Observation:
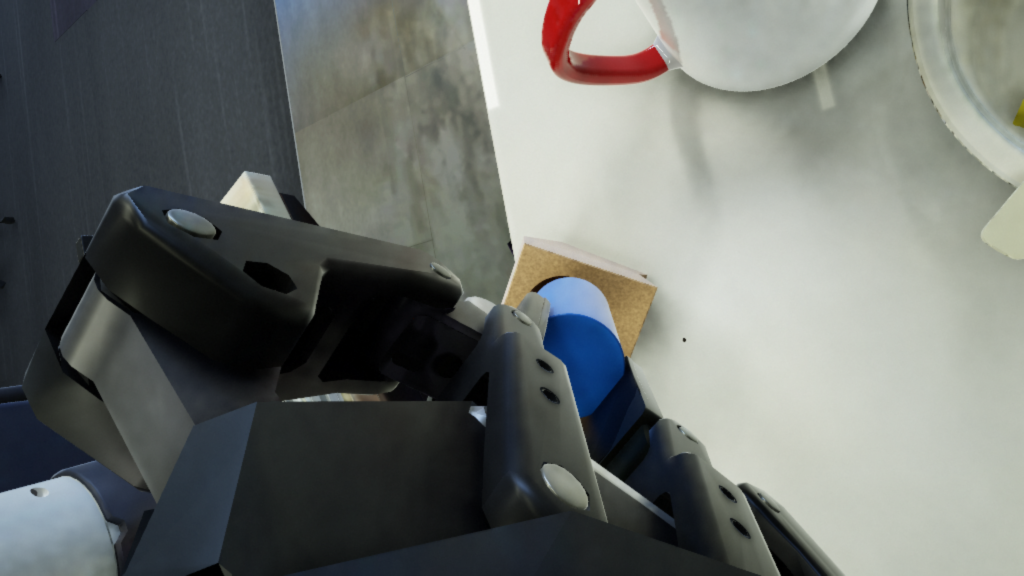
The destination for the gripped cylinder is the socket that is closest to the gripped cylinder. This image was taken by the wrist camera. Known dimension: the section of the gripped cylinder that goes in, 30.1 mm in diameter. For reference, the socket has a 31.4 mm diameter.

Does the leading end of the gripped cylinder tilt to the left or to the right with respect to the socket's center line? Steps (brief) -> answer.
Leading end at (569, 315)
50 mm back along its center line: (570, 358)
If it were straight, that would be at (585, 357)
The difference has a component of 15.0 px to the left
At about 3.55 px/mm, that's 15.0 / 3.55 = 4.2 mm
Its rear end leans asin(4.2 / 50) = 5° that way, so its leading end points to the right
So: right

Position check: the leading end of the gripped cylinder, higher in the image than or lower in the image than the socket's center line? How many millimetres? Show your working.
Leading end at (569, 315), socket at (561, 313)
Gap along the axis ≈ 15.6 mm
Pushed straight in, it lands at (565, 307)
Its miss has a component of 6.6 px toward the top of the picture
Scale that way ≈ 2.41 px/mm
Offset = 6.6 / 2.41 = 2.7 mm
So: 2.7 mm higher
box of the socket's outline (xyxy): [522, 275, 600, 350]
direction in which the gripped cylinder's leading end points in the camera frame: [0.10, -0.19, 0.98]
